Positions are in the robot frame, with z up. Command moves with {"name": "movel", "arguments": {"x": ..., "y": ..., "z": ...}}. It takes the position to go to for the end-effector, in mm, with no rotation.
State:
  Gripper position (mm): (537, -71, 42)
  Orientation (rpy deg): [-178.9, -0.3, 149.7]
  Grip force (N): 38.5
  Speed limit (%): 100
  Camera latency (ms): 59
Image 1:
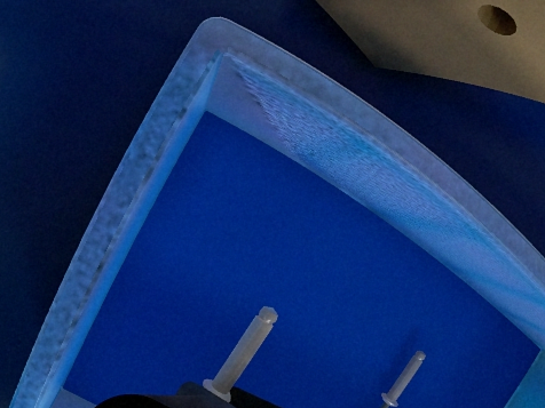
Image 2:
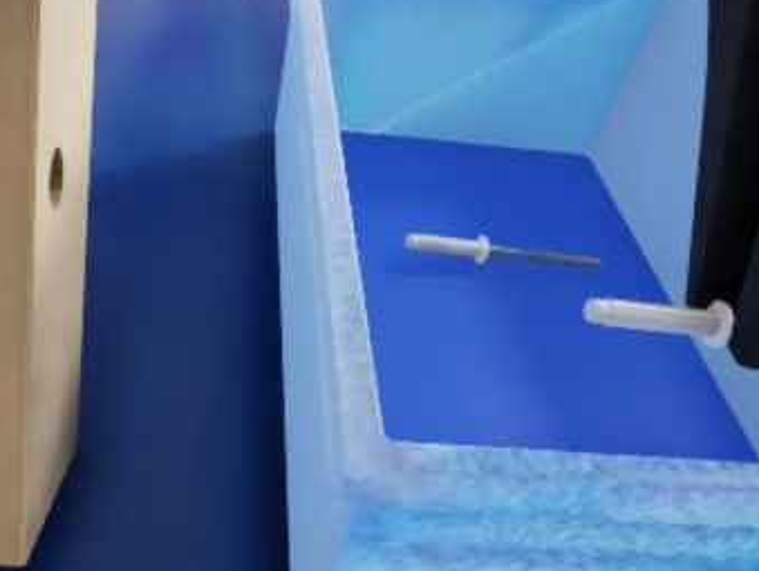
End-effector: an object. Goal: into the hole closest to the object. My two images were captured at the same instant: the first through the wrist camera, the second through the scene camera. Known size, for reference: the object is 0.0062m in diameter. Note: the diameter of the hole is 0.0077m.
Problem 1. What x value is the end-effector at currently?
537 mm
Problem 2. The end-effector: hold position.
{"name": "movel", "arguments": {"x": 537, "y": -71, "z": 42}}
